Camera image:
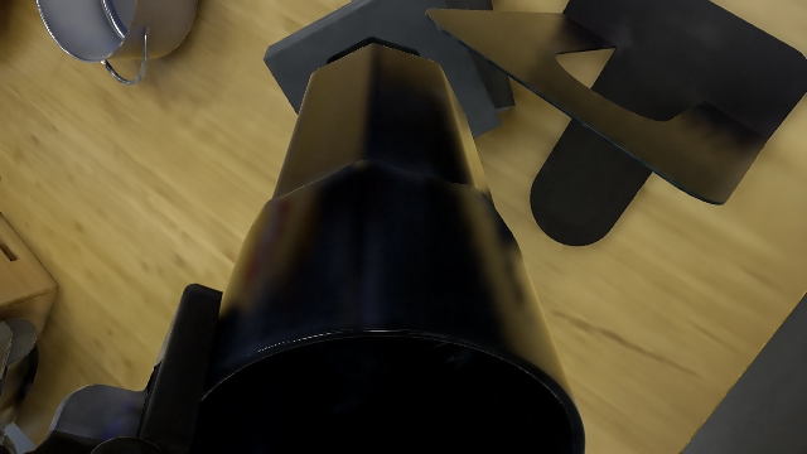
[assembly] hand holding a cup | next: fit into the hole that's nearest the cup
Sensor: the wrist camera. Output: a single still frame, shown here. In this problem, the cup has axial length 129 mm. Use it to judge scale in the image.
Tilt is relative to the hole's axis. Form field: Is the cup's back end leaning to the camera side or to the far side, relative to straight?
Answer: The back end leans 9.5° to the far side.
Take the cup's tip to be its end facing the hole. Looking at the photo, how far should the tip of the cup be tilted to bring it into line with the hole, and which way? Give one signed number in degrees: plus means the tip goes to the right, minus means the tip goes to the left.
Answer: -2.6°
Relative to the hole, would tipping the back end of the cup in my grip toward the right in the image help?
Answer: Yes
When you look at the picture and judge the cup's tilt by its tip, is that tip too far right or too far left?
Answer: The tip is too far right.
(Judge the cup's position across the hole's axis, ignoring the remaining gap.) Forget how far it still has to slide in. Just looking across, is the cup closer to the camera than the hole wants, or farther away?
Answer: closer
